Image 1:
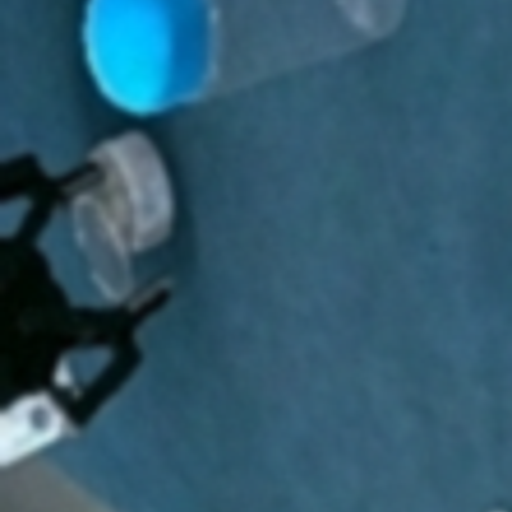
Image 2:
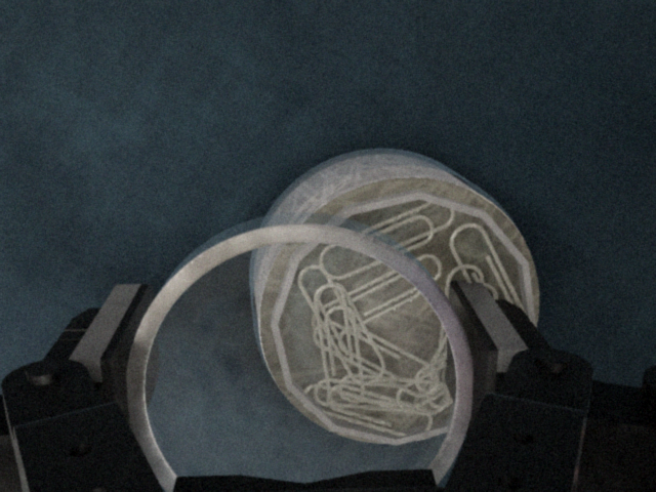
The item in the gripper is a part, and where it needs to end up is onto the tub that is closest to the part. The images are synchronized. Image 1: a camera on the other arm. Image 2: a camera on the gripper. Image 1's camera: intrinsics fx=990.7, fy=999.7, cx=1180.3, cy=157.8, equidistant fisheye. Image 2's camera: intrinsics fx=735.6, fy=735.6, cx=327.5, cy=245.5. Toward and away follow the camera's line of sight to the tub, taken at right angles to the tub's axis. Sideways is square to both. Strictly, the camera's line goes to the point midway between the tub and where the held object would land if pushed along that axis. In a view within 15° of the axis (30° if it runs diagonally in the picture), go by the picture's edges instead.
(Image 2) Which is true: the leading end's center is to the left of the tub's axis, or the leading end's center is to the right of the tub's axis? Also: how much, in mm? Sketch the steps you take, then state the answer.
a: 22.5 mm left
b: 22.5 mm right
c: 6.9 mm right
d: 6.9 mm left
Leading end at (301, 369), tub at (407, 325)
Gap along the axis ≈ 6.2 mm
Pushed straight on, it lands at (298, 355)
Its miss has a component of 112.3 px to the left
Scale that way ≈ 5.0 px/mm
Offset = 112.3 / 5.0 = 22.5 mm
Answer: a
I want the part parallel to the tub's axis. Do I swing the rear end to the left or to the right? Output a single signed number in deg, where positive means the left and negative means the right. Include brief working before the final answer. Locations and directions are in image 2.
Leading end at (301, 369)
10 mm back along its center line: (302, 390)
If it were straight, that would be at (306, 394)
The difference has a component of 3.3 px to the left
At about 5.62 px/mm, that's 3.3 / 5.62 = 0.6 mm
Its rear end leans asin(0.6 / 10) = 3° that way, so its leading end points to the right
Answer: -3
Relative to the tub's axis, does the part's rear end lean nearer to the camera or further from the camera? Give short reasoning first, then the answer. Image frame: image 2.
If it were straight, the part would be seen about 27° from end-on
It's seen about 22° from end-on
Its rear end leans 27 - 22 = 5° nearer to the camera, so its leading end points further from the camera
Answer: nearer
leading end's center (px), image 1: (116, 240)
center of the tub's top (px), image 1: (106, 203)
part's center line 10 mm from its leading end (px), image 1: (103, 248)
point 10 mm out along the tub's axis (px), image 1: (93, 209)
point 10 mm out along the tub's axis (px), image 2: (419, 346)
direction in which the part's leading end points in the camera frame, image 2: [-0.05, -0.22, 0.97]
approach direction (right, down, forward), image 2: [-0.13, -0.29, 0.95]
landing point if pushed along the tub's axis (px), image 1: (124, 236)
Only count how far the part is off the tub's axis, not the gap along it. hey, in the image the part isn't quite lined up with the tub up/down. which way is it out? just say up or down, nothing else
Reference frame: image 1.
down
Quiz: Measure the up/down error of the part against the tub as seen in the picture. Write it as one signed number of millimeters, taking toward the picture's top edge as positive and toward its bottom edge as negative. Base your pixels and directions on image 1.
-19.8 mm
